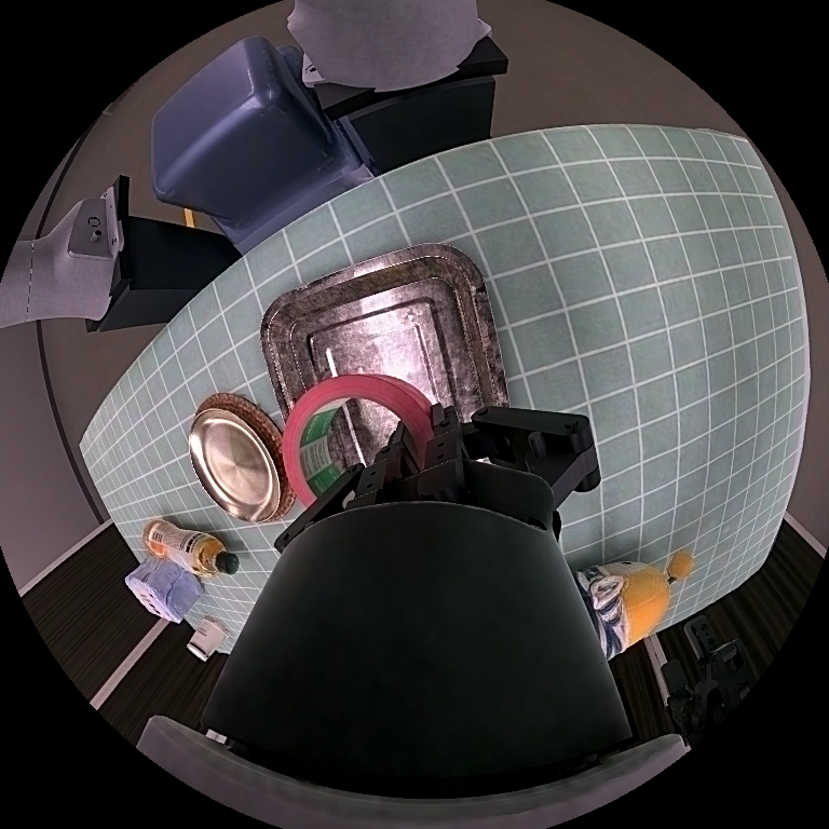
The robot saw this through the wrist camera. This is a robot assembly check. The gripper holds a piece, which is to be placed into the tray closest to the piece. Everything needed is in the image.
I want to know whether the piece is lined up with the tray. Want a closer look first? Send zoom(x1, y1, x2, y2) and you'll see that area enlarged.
zoom(70, 170, 570, 670)
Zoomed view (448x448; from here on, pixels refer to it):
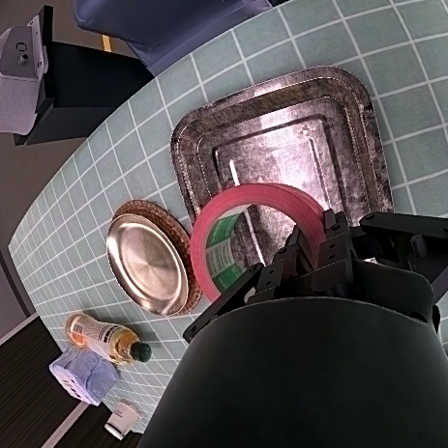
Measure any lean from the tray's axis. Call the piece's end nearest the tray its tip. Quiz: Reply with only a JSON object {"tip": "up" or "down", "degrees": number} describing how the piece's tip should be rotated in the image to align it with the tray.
{"tip": "up", "degrees": 9}
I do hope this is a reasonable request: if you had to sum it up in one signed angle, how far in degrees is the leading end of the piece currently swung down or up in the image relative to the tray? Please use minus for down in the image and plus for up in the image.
-9°
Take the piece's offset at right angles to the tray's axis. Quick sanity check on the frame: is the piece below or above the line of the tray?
Below
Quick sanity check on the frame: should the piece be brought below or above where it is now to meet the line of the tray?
Above
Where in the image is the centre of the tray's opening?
(286, 232)
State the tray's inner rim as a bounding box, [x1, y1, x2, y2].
[172, 70, 398, 339]
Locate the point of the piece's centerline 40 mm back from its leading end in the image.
(257, 261)
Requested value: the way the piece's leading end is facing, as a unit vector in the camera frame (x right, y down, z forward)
[0.15, -0.14, 0.98]
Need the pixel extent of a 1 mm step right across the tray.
1.1
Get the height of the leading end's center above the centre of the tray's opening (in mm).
22.6 mm
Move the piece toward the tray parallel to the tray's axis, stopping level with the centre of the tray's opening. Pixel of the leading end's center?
(280, 236)
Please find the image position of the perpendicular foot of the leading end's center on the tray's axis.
(280, 241)
